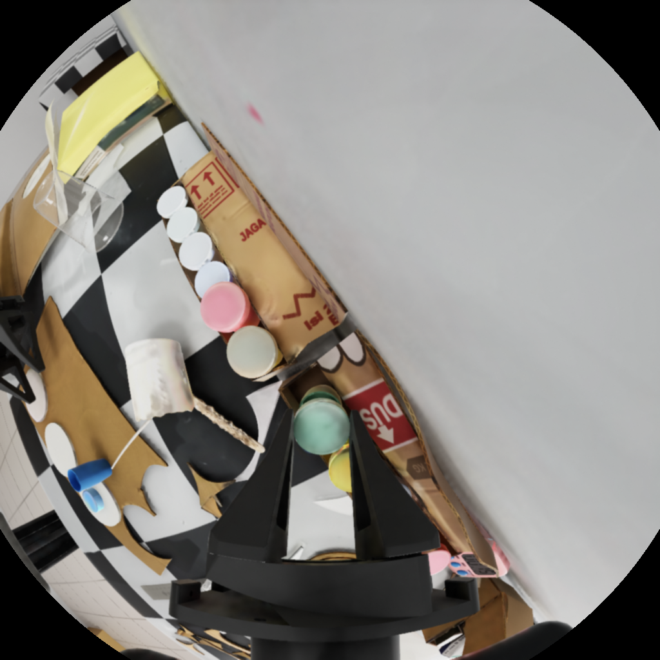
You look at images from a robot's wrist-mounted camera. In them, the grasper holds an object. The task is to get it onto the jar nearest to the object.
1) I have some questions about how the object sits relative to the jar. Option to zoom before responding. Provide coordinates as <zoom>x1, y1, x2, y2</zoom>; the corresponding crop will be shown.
<zoom>260, 370, 370, 480</zoom>
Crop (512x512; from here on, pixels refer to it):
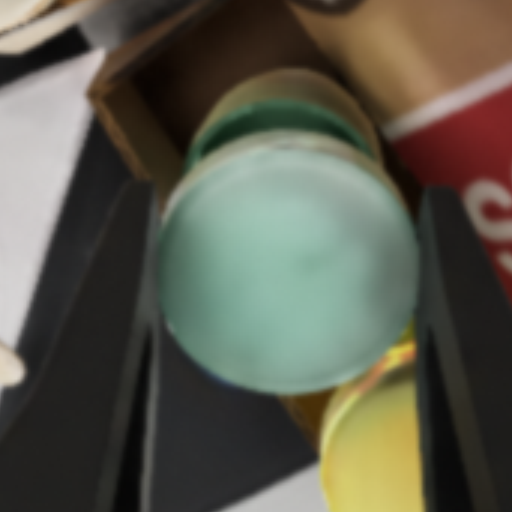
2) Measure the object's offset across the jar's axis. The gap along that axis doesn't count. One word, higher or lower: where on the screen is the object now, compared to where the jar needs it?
lower
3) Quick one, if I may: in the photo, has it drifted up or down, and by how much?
Down, 5.5 mm
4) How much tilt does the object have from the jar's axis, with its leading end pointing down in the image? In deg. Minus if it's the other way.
-4
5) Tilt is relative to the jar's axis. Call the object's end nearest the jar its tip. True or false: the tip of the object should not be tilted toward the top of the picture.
True
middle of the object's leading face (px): [286, 251]
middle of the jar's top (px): [281, 199]
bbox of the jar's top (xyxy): [179, 99, 384, 296]
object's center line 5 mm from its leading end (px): [287, 265]
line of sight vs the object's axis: 19°
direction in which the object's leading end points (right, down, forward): [-0.06, 0.02, 1.00]
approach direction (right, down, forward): [0.00, 0.09, 1.00]
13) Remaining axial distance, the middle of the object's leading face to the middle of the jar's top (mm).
Hard to tell from nearly end-on: about 0 to 10 mm. A look from the side would help.
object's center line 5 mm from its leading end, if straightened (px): [285, 262]
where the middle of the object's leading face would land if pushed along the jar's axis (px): [288, 242]
